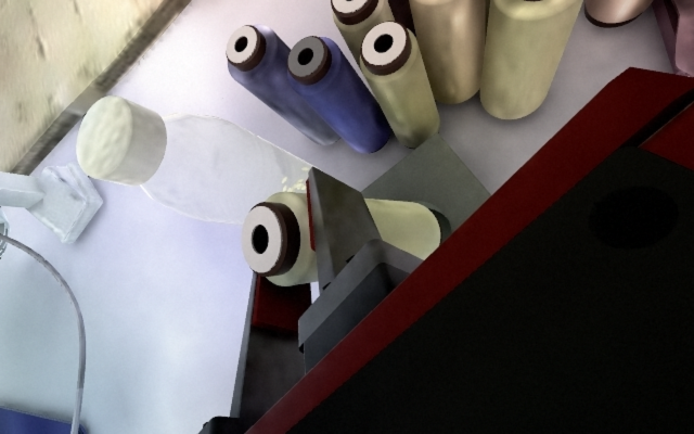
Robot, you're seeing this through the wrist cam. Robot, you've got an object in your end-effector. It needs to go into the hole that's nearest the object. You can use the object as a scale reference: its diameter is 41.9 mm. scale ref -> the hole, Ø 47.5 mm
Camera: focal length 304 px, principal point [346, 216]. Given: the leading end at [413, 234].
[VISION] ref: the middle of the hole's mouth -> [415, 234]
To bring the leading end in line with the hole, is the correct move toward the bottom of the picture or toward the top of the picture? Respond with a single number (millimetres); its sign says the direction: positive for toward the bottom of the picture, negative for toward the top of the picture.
-0.5

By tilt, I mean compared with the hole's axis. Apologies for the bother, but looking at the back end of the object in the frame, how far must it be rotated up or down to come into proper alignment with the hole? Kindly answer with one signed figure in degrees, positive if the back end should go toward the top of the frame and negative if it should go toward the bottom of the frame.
+4°

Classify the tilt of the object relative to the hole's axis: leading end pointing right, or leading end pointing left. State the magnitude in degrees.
right, 17 degrees

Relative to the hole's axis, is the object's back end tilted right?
no

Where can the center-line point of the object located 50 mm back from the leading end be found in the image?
[370, 235]

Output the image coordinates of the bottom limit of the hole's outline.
[416, 269]

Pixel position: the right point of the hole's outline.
[452, 233]

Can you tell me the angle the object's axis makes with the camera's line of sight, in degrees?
27 degrees

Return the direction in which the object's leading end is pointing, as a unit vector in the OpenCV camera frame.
[0.63, 0.03, 0.77]

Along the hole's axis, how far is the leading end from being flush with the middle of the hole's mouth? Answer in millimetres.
Can't tell exactly when looking along the axis: roughly 0 to 20 mm. A look from the side would settle it.

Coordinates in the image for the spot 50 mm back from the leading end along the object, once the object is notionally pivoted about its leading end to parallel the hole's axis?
[396, 228]

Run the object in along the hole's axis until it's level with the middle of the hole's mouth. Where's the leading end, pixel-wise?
[416, 235]
